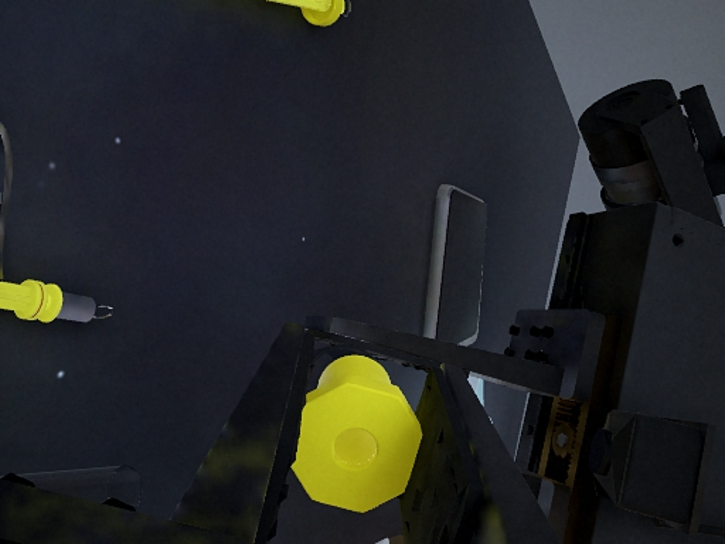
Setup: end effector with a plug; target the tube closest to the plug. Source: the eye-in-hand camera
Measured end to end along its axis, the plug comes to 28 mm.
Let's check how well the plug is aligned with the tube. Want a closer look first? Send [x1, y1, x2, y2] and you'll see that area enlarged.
[290, 310, 450, 470]
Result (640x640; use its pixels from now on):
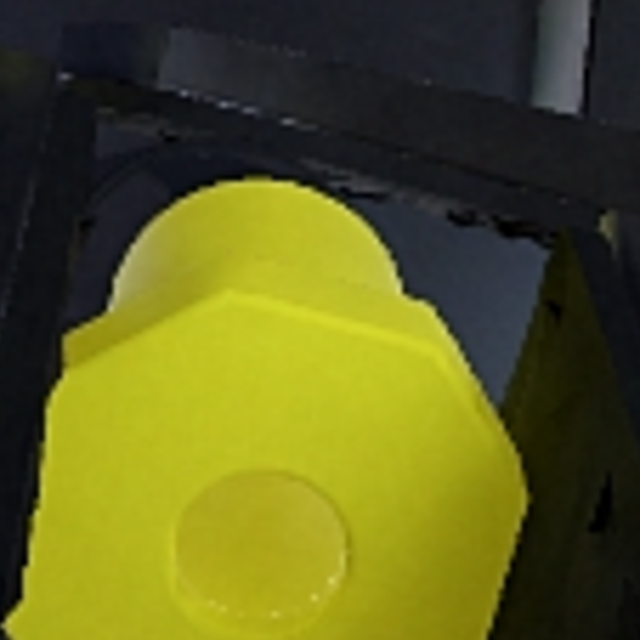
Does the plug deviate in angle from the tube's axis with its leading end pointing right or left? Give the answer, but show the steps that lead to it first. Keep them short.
Leading end at x=257, y=317
20 mm back along its center line: x=259, y=475
If it were straight, that would be at x=301, y=338
The difference has a component of 39.9 px left
At about 21.16 px/mm, that's 39.9 / 21.16 = 1.9 mm
Its tail end leans asin(1.9 / 20) = 5° that way, so its leading end points right
Final answer: Right
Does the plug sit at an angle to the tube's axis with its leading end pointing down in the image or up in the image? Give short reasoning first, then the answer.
Leading end at x=257, y=317
20 mm back along its center line: x=259, y=475
If it were straight, that would be at x=301, y=338
The difference has a component of 138.5 px down in the image
At about 21.7 px/mm, that's 138.5 / 21.7 = 6.4 mm
Its tail end leans asin(6.4 / 20) = 19° that way, so its leading end points up in the image
Final answer: Up
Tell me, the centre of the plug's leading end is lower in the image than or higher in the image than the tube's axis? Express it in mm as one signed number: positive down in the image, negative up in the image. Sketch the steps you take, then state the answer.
Leading end at x=257, y=317, tube at x=215, y=301
Gap along the axis ≈ 5.8 mm
Pushed straight in, it lands at x=246, y=312
Its miss has a component of 10.4 px down in the image
Scale that way ≈ 17.93 px/mm
Offset = 10.4 / 17.93 = 0.6 mm
Final answer: +0.6
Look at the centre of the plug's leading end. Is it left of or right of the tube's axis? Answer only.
Right
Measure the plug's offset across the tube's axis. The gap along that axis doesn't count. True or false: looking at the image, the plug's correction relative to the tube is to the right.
False
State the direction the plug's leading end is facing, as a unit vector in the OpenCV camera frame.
[-0.02, -0.20, 0.98]
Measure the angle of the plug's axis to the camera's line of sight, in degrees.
21 deg
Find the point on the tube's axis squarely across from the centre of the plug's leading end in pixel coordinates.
x=224, y=306
